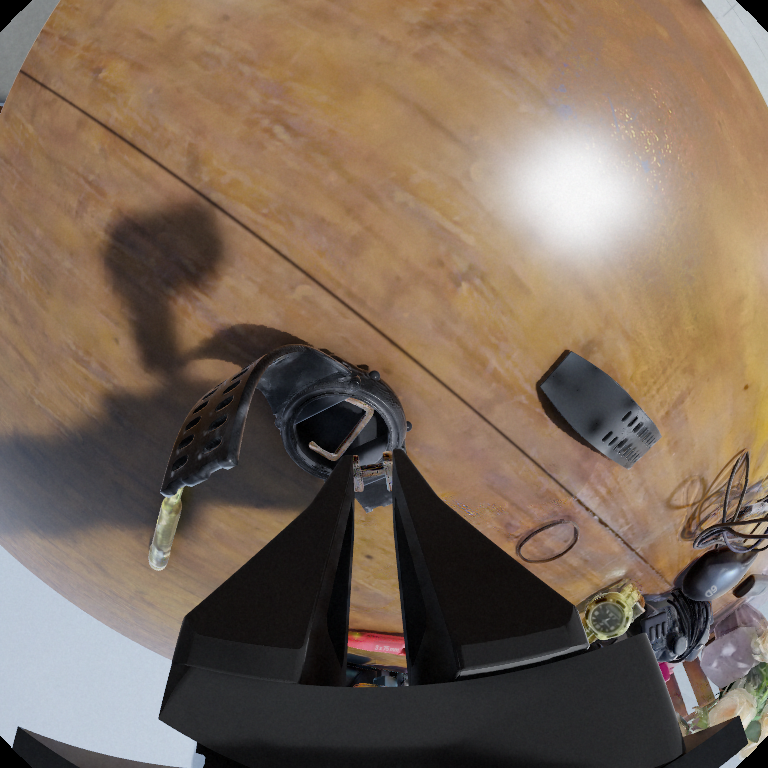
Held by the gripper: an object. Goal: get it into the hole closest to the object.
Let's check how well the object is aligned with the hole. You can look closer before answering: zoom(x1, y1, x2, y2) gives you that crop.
zoom(240, 290, 510, 560)
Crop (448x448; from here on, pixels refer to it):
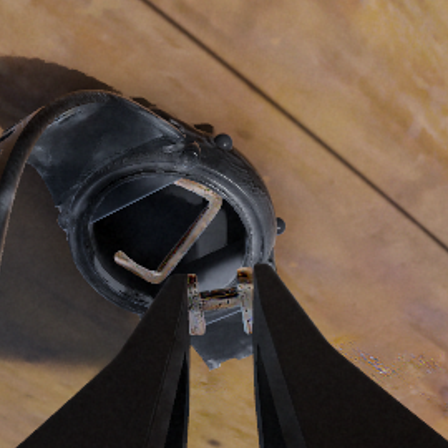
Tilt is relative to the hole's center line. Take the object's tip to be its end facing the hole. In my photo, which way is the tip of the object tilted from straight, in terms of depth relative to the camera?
Away from the camera
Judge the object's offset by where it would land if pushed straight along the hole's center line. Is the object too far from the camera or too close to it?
Too close to the camera, by 1.7 mm.
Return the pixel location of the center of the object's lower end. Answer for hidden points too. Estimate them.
(220, 299)
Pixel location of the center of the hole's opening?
(166, 246)
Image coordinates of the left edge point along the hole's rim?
(85, 236)
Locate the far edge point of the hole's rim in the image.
(161, 306)
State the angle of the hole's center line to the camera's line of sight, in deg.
37°
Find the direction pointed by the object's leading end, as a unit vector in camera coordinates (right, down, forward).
[-0.03, -0.35, 0.94]
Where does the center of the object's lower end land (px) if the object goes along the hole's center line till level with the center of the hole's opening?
(223, 247)
